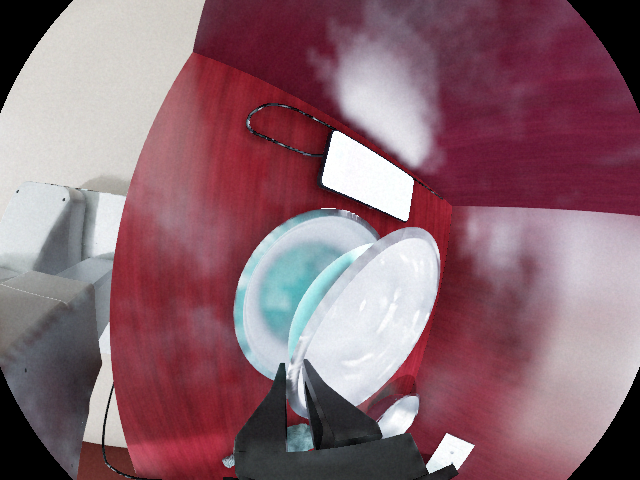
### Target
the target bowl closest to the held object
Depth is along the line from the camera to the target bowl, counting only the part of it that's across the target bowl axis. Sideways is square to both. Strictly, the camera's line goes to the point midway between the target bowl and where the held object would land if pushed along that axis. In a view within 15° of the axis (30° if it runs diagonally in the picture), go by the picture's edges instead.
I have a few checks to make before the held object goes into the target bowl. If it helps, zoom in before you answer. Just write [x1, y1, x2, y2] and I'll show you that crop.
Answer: [140, 150, 470, 480]
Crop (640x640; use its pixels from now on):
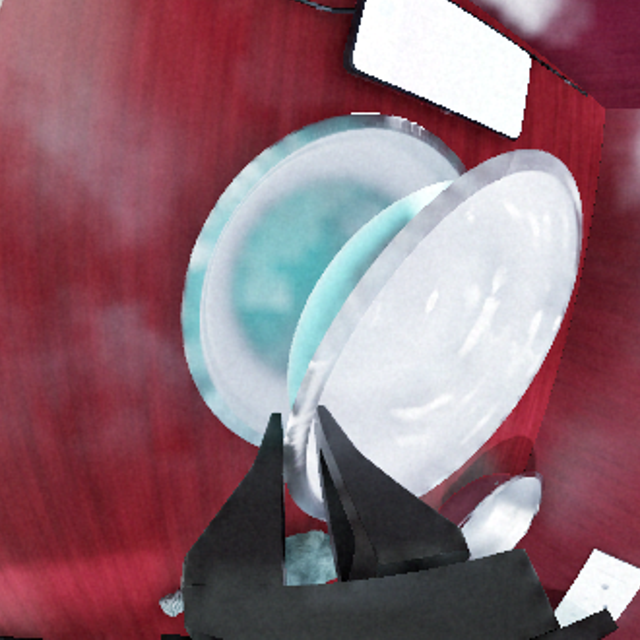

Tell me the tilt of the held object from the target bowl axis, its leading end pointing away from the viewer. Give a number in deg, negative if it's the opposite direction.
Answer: -11

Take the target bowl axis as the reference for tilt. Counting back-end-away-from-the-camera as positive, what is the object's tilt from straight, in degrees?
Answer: 11 degrees

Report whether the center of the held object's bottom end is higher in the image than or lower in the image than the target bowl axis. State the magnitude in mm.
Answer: Higher, 2 mm

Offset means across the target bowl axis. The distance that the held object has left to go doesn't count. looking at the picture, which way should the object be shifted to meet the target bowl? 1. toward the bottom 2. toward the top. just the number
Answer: 1

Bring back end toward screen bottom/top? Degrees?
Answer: Toward screen top, 6°

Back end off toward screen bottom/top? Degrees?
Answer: Toward screen bottom, 6°

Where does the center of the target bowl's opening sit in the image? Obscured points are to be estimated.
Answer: [369, 302]

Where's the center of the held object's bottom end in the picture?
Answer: [396, 311]

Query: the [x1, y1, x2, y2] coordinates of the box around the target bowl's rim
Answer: [199, 129, 482, 446]

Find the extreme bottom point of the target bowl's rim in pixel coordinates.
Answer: [289, 444]

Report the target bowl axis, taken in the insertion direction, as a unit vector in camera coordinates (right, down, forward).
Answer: [-0.54, -0.09, 0.83]

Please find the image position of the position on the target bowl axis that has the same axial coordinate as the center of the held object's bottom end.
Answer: [395, 315]

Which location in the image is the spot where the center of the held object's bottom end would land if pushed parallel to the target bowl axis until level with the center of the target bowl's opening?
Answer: [370, 298]
